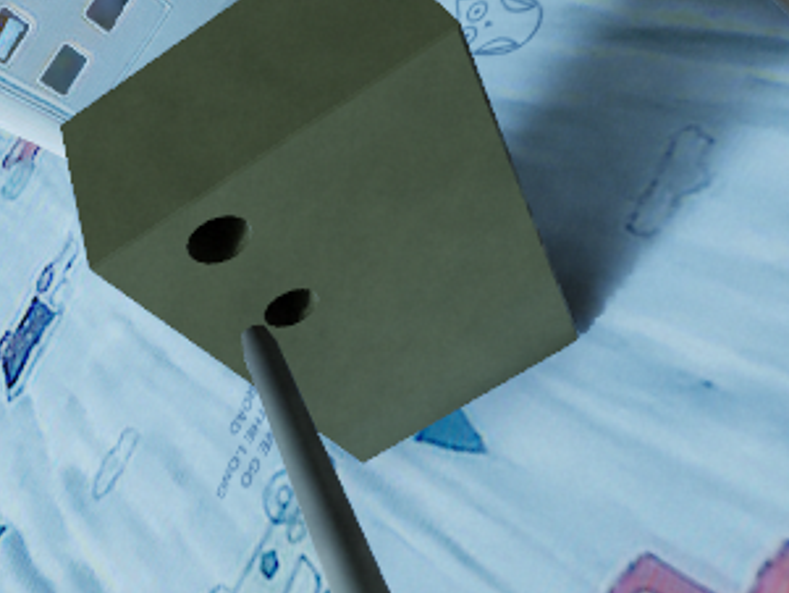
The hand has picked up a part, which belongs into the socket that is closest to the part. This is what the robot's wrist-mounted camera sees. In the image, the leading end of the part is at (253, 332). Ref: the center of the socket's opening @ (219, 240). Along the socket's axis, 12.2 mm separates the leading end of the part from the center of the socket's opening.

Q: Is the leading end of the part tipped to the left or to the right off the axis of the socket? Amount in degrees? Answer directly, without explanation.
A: Left, 1°

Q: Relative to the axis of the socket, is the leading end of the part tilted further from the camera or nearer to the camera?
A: Nearer

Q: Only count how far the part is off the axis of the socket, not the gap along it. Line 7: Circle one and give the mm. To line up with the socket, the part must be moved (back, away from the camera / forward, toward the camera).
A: Forward, toward the camera, 1 mm

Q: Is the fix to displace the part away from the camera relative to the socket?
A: No

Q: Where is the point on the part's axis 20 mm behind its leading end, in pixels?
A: (336, 534)

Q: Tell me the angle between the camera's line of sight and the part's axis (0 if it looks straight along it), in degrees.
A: 61°

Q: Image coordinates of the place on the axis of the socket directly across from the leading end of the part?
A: (254, 327)

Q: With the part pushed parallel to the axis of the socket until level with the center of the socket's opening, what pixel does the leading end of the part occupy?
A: (219, 245)

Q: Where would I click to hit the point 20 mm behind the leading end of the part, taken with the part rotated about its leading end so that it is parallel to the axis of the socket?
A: (332, 531)
